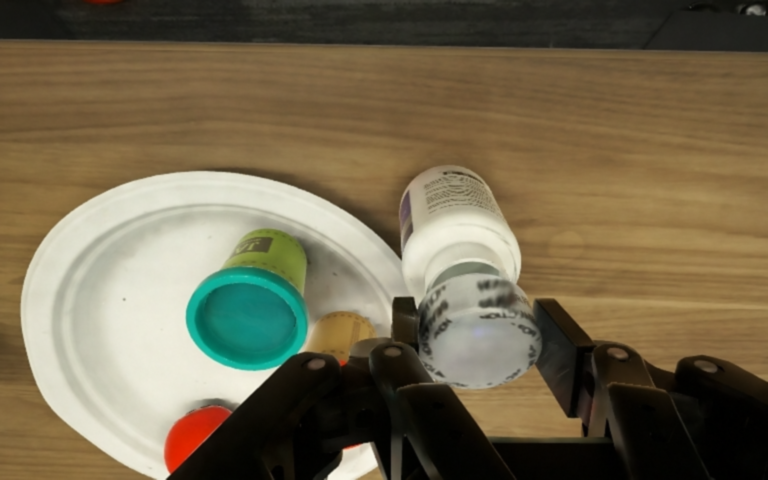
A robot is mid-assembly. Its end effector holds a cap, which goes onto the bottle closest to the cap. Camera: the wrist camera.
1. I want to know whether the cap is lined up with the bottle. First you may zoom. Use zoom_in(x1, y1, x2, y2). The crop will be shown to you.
zoom_in(380, 230, 560, 410)
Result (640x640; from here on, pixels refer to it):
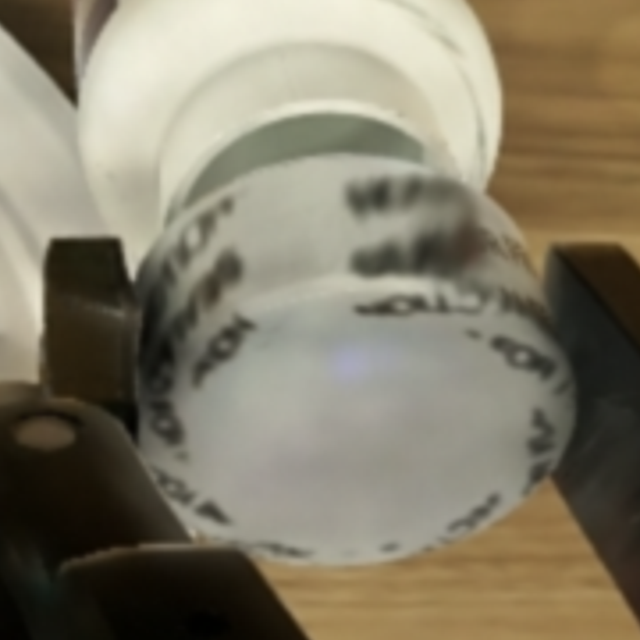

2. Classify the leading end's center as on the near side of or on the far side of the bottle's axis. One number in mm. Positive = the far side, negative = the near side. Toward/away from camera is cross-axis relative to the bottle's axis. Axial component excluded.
2.1

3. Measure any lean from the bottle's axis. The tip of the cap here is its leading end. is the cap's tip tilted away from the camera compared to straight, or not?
no

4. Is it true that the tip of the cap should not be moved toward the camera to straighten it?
Yes
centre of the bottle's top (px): (318, 238)
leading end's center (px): (326, 292)
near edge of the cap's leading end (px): (286, 151)
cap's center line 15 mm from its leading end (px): (350, 416)
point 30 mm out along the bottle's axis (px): (371, 436)
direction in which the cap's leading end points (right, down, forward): [-0.01, -0.62, 0.79]
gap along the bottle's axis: 6.1 mm
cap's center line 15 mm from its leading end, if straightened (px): (351, 390)
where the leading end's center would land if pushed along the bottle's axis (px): (316, 257)
